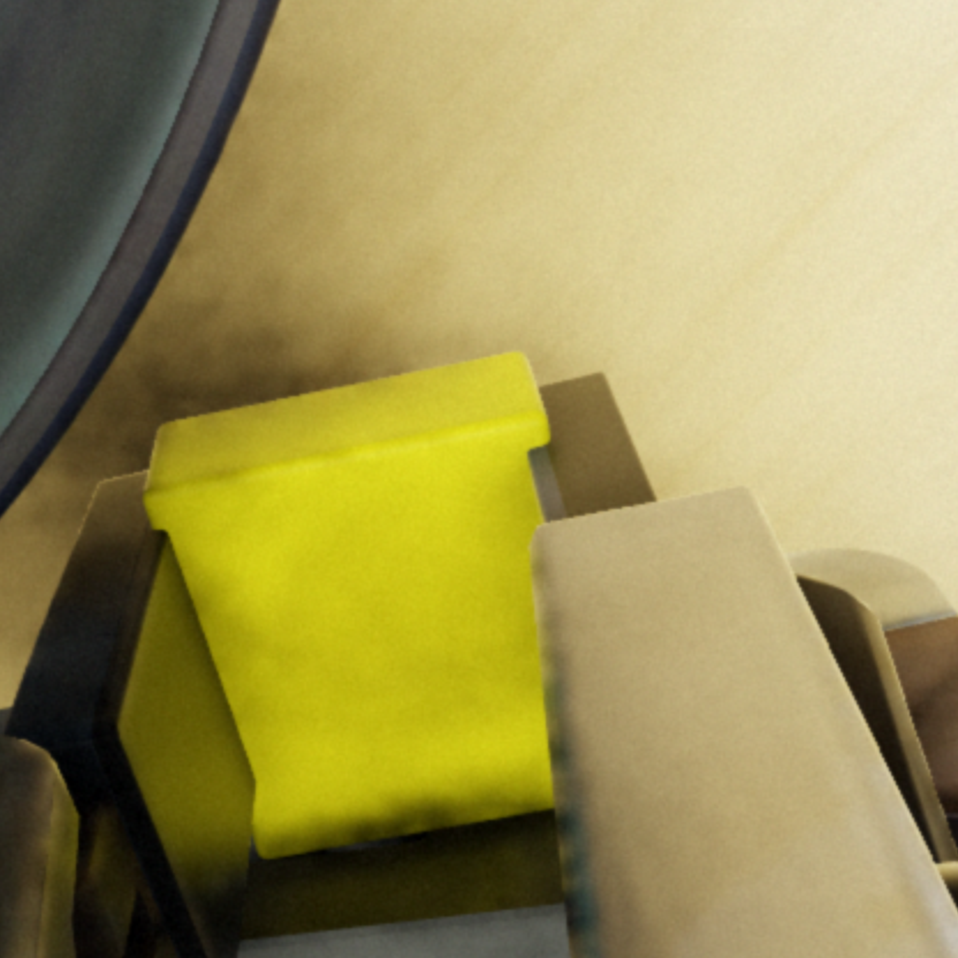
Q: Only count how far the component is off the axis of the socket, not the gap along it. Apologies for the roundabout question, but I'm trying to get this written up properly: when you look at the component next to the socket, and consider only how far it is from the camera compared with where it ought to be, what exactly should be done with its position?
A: Move it farther from the camera

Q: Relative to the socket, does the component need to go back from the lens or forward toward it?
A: Back from the lens, 6 mm.

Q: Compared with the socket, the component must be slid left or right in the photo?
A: Left

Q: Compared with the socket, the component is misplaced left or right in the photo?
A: Right

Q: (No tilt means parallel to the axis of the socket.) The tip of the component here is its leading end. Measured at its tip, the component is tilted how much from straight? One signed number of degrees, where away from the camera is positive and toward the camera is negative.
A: +11°

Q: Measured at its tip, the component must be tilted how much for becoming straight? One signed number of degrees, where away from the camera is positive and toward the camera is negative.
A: -11°

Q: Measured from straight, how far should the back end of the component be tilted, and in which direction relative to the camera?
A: 11°, away from the camera

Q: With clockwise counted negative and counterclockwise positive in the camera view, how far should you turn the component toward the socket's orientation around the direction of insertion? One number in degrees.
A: -7°
